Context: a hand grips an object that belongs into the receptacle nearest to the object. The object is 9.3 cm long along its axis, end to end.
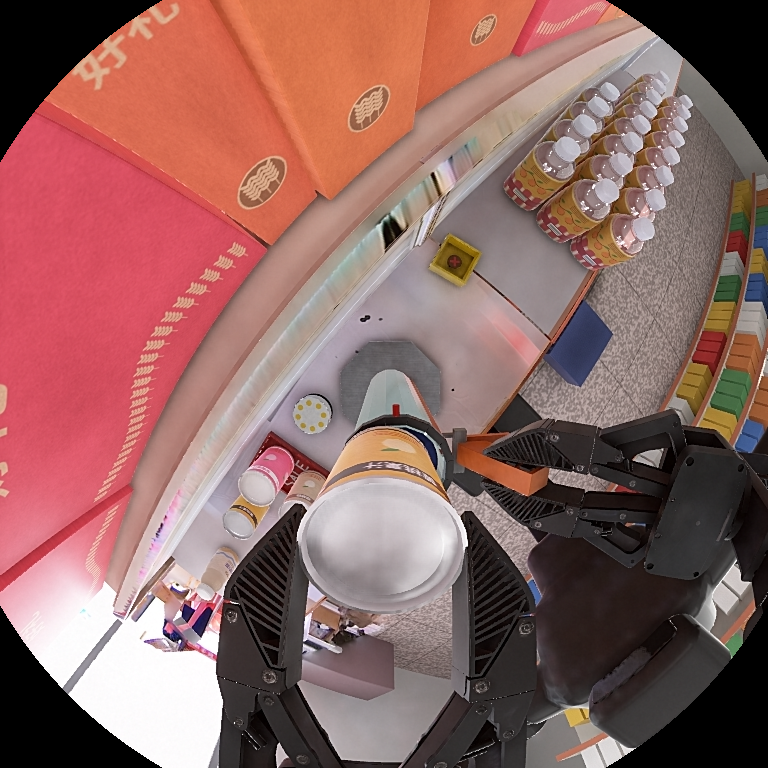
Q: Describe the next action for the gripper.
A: Swing the object's rear end 6.9 degrees away from the viewer, pivoting on its leading end. Move the object 8 mm to the right and 4 mm away from the viewer. Then guide it straight in.
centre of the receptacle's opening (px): (396, 472)
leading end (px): (384, 472)
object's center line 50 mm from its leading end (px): (383, 506)
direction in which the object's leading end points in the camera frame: [0.01, -0.05, 1.00]
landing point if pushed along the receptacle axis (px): (384, 466)
